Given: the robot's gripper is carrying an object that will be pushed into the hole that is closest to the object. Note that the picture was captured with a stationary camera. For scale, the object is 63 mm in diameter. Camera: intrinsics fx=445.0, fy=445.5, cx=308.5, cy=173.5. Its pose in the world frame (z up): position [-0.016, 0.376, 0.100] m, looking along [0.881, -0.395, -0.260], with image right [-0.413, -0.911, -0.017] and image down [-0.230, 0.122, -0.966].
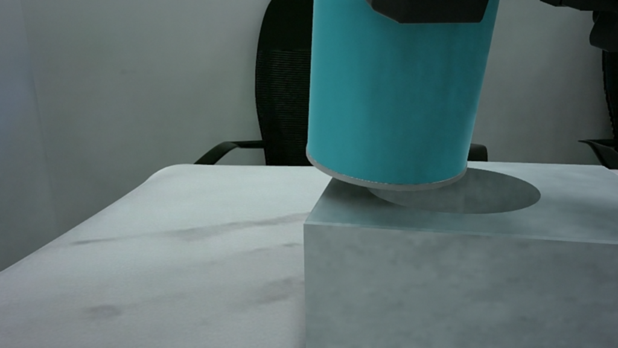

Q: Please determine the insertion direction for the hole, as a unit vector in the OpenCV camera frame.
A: [0.02, 0.97, 0.26]
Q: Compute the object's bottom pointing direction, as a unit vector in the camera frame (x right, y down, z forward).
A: [-0.04, 0.91, 0.41]
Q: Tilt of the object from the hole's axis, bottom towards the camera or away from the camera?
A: away
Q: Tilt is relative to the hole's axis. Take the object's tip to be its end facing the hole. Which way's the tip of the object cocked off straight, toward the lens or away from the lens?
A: Away
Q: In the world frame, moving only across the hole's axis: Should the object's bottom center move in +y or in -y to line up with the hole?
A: -y
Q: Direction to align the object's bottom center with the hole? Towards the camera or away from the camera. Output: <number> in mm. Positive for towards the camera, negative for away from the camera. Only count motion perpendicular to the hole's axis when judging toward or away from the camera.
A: 3
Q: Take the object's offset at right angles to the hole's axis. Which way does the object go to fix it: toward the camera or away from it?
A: Toward the camera, 3 mm.
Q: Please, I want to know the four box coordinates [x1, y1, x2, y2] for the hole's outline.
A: [366, 165, 540, 213]
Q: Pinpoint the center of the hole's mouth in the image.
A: (448, 185)
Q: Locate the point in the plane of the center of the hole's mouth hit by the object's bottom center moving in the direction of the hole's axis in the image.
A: (383, 180)
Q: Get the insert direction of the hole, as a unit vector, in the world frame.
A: [0.00, 0.00, -1.00]
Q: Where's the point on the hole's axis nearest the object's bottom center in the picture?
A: (450, 159)
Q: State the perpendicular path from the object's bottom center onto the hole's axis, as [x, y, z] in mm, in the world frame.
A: [-17.7, -18.0, 0.0]
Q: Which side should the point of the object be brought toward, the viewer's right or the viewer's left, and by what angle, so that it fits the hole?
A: The viewer's right, 5°
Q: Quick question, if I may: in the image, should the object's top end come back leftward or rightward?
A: It should come back 5° leftward.
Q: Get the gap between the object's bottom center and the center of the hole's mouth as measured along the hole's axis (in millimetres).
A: 10 mm
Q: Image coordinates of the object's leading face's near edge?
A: (375, 189)
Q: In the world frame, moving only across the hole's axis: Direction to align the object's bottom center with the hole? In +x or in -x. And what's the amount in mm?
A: -x, 18 mm
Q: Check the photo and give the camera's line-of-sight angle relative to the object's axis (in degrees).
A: 69 degrees
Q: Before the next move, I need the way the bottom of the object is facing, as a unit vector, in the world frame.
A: [0.17, -0.01, -0.99]
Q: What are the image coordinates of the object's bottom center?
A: (384, 155)
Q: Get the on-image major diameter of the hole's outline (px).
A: 175 px
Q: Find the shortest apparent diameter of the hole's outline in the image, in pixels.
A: 47 px
